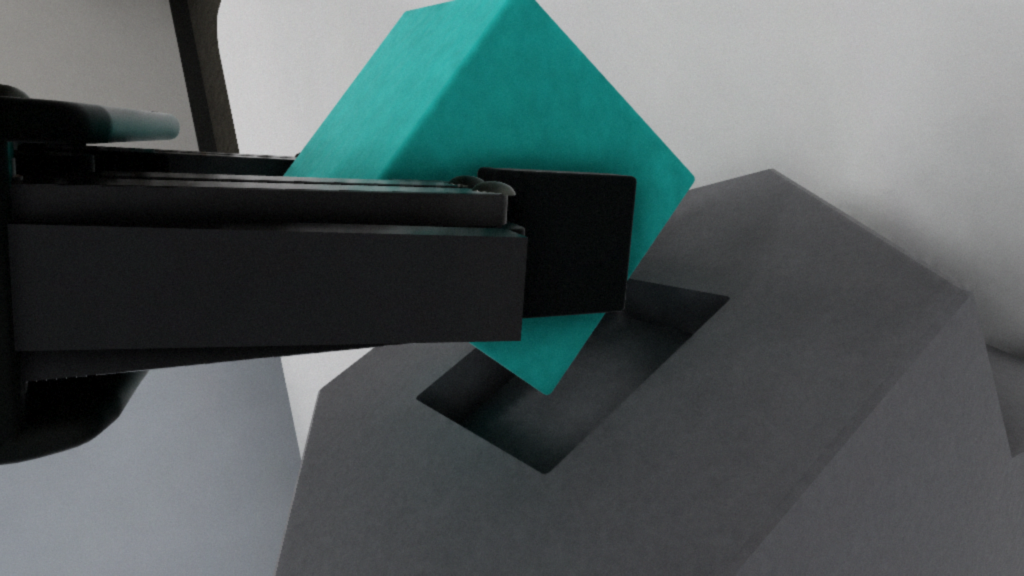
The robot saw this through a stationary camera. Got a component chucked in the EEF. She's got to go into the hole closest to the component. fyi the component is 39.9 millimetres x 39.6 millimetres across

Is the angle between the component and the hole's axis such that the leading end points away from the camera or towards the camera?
Away
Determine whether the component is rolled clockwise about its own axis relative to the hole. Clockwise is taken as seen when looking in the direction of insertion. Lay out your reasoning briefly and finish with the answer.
Across its leading end, its midline runs from (488, 356) to (619, 166)
Matched to the hole, that would run from (495, 359) to (611, 165)
So it's rolled about 7° clockwise
=> Yes
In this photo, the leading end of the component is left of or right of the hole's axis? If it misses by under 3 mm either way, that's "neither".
Right
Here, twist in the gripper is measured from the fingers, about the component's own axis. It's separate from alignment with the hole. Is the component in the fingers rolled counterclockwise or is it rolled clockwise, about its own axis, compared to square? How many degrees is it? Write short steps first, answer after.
Across its leading end, its midline runs from (488, 356) to (619, 166)
Square in the fingers, that would run from (490, 357) to (616, 165)
So it's rolled about 2° clockwise
=> Clockwise, 2°
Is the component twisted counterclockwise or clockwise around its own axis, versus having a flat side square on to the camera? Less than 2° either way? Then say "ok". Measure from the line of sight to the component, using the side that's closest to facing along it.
Counterclockwise
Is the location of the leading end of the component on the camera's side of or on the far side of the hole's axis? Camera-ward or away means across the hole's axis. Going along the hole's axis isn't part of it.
Far side
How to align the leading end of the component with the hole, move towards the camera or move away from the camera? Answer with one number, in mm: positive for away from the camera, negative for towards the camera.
-7.3
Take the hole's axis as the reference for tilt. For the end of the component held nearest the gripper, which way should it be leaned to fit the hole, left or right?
right
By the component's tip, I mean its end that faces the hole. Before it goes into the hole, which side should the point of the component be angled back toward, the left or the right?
It should be angled back toward the left.
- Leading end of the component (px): (555, 259)
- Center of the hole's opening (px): (561, 351)
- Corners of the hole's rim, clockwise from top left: (414, 398), (571, 268), (732, 297), (545, 475)
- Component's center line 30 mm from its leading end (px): (425, 149)
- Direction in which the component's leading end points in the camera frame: [0.67, 0.53, 0.52]
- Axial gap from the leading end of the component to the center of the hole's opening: 12.3 mm
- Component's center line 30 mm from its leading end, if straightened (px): (474, 99)
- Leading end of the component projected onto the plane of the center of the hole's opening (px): (583, 316)
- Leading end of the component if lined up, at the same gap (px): (530, 293)
